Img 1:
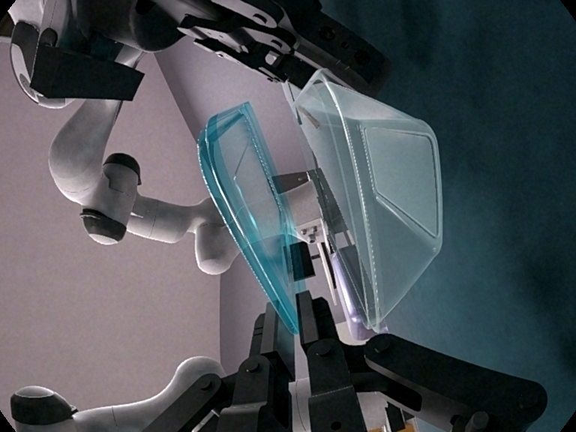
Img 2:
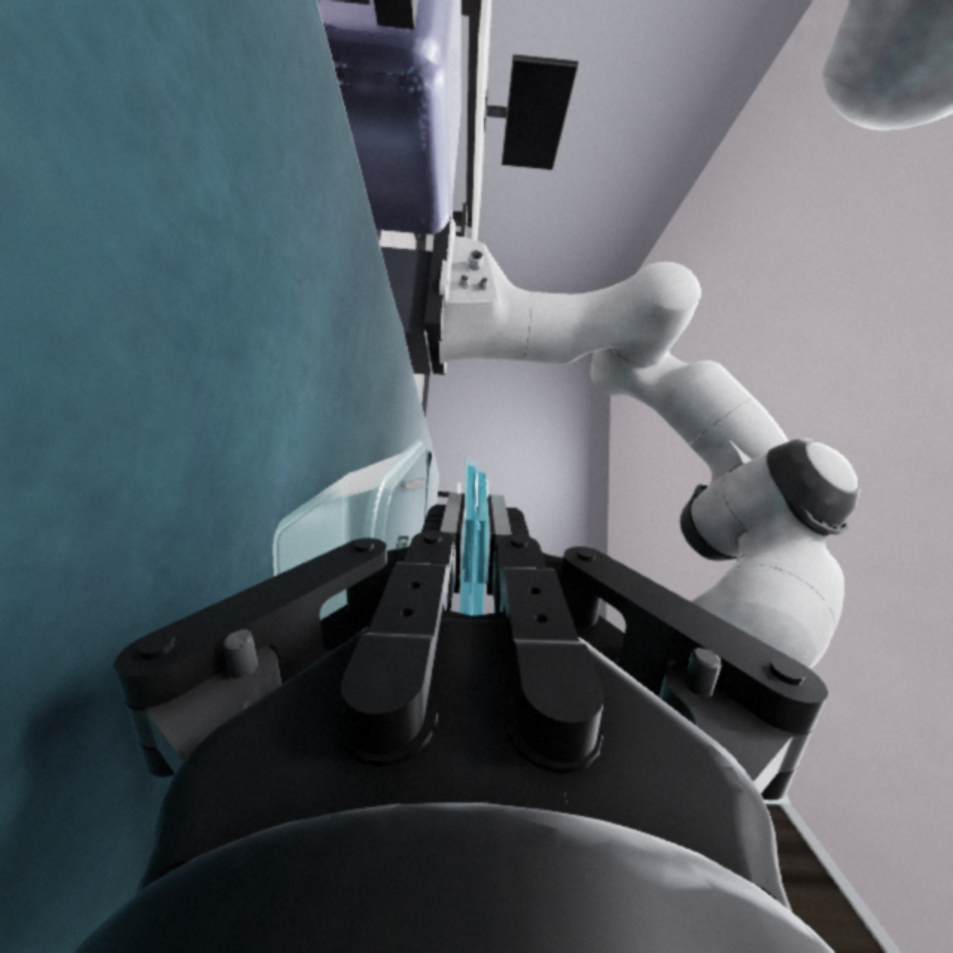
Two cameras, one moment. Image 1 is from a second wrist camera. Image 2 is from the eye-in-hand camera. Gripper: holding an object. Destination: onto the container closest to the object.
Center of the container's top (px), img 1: (322, 190)
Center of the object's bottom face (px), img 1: (275, 198)
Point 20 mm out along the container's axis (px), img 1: (289, 199)
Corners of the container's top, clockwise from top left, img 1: (315, 69), (371, 345), (323, 224), (289, 107)
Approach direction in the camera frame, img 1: [0.96, -0.28, -0.07]
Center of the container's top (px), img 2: (409, 560)
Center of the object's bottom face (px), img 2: (461, 563)
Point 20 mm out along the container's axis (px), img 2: (446, 563)
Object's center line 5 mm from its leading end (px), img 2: (470, 563)
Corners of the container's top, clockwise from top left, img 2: (429, 441), (420, 590), (374, 765), (383, 496)
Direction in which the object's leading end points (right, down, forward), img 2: [-1.00, -0.04, -0.03]
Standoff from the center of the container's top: 28 mm
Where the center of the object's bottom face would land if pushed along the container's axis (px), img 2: (410, 559)
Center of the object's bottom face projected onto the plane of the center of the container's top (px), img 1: (320, 185)
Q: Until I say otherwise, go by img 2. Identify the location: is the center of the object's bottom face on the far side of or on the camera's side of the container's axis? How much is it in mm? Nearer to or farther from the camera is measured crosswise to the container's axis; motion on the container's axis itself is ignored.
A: Far side, 5 mm
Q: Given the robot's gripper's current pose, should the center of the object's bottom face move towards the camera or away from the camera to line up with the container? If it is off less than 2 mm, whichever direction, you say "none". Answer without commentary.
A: Towards
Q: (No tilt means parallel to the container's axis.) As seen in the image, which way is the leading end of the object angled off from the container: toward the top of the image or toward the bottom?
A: bottom
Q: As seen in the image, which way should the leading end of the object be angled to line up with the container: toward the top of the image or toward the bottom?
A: top
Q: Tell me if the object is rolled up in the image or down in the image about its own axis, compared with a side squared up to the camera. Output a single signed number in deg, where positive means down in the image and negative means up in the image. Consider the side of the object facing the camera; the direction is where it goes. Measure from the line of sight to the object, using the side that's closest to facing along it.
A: 17.1
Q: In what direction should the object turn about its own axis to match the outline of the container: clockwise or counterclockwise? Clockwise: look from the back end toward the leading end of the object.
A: Counterclockwise
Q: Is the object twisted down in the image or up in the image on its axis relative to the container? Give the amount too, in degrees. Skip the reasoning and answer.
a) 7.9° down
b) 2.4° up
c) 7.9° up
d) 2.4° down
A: c
